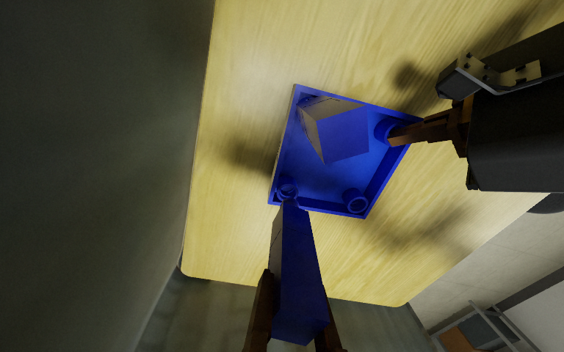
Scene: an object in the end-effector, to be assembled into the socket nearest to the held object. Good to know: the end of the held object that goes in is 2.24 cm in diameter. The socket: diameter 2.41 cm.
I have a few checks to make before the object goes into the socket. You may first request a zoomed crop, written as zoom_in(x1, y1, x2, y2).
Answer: zoom_in(230, 140, 360, 270)
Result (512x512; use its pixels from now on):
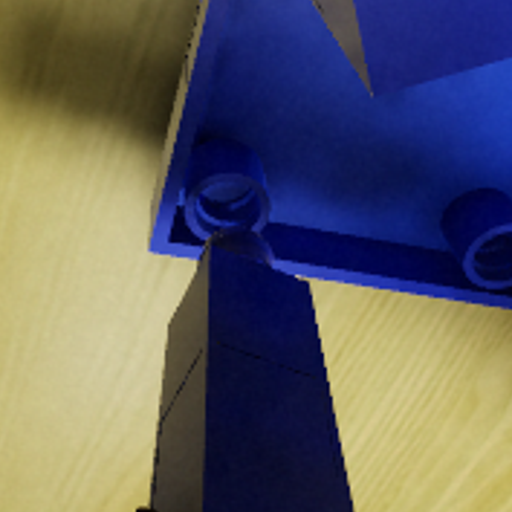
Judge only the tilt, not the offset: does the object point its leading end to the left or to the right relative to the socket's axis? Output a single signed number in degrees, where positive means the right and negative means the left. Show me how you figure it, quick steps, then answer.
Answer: Leading end at (235, 252)
50 mm back along its center line: (239, 370)
If it were straight, that would be at (253, 380)
The difference has a component of 11.9 px to the left
At about 4.11 px/mm, that's 11.9 / 4.11 = 2.9 mm
Its rear end leans asin(2.9 / 50) = 3° that way, so its leading end points to the right
Answer: 3
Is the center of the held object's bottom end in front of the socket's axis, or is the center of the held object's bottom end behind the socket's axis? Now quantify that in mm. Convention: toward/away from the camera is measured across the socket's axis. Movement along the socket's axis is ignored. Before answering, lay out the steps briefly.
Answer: Leading end at (235, 252), socket at (227, 210)
Gap along the axis ≈ 34.8 mm
Pushed straight in, it lands at (227, 191)
Its miss has a component of 18.6 px toward the viewer
Scale that way ≈ 2.32 px/mm
Offset = 18.6 / 2.32 = 8.0 mm
Answer: 8.0 mm in front
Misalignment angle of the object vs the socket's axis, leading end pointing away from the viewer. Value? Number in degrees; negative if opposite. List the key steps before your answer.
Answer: Leading end at (235, 252)
50 mm back along its center line: (239, 370)
If it were straight, that would be at (253, 380)
The difference has a component of 11.1 px toward the viewer
At about 2.9 px/mm, that's 11.1 / 2.9 = 3.8 mm
Its rear end leans asin(3.8 / 50) = 4° that way, so its leading end points away from the viewer
Answer: 4
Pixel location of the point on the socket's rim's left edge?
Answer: (193, 214)
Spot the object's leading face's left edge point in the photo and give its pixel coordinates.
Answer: (202, 255)
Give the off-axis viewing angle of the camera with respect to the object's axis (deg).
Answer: 34
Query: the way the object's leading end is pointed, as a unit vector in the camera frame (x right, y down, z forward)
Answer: [0.02, -0.42, 0.91]
